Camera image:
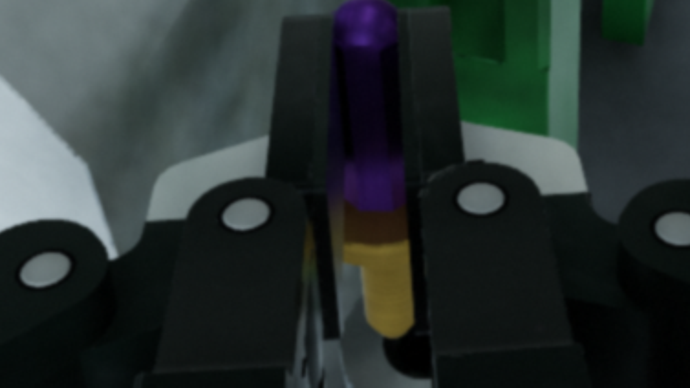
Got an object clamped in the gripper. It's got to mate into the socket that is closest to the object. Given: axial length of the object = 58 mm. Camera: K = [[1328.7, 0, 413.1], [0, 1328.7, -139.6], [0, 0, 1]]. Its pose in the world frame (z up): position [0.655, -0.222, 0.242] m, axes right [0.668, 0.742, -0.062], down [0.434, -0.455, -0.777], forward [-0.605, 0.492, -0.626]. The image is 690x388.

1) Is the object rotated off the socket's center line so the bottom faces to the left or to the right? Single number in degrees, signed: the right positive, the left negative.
-1

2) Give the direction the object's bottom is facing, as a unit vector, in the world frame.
[0.13, -0.12, -0.98]

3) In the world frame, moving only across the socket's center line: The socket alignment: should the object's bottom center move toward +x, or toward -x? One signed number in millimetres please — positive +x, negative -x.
+1.2

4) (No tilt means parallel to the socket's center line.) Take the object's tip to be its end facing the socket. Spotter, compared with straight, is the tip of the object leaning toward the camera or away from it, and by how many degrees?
Toward the camera, 10°

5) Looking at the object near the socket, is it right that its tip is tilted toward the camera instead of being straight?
Yes

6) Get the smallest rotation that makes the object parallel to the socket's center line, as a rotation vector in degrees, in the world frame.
[7, 7, 0]
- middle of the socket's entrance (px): (423, 341)
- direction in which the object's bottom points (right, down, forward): [0.06, 0.88, 0.48]
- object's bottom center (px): (393, 326)
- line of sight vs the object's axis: 42 degrees
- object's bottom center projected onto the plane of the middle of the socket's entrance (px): (397, 354)

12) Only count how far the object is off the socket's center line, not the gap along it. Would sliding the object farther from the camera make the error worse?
No

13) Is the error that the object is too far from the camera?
No
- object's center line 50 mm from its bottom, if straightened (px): (365, 103)

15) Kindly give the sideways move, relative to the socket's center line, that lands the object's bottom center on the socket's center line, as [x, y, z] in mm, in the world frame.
[1.2, 4.3, 0.0]

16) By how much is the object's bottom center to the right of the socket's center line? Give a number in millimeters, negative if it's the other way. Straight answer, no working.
-4.2

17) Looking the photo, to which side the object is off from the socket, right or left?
Left
